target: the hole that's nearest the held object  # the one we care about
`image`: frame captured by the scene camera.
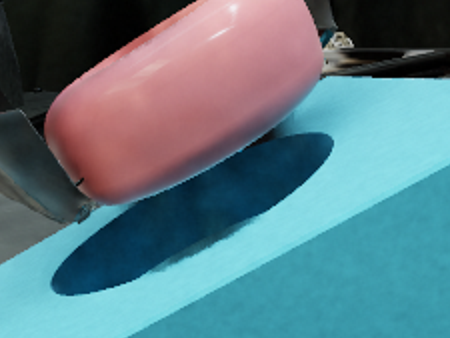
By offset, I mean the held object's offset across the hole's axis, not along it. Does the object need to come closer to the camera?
Yes.
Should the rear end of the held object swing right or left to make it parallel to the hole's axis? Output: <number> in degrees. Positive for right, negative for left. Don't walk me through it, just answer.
1
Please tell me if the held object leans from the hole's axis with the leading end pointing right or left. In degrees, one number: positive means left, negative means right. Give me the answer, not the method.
-1
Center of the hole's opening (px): (181, 212)
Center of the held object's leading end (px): (205, 146)
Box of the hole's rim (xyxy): [50, 132, 332, 295]
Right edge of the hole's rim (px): (328, 134)
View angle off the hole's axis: 76°
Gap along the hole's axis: 7 mm
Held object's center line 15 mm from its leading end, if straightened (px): (174, 84)
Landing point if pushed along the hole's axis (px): (219, 173)
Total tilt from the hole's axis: 1°
